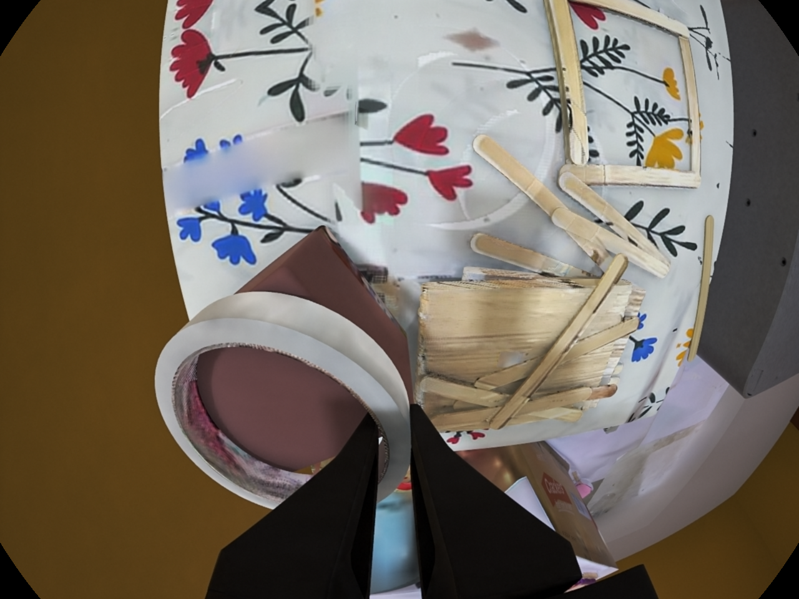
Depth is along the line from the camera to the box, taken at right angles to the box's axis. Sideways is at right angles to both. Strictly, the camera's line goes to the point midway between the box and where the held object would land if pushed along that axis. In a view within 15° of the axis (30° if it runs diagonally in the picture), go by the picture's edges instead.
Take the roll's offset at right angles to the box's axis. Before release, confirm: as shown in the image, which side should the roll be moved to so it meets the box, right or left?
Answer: Left
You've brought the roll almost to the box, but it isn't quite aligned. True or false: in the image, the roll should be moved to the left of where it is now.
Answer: True
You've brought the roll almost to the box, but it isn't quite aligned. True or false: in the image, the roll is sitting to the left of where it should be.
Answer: False
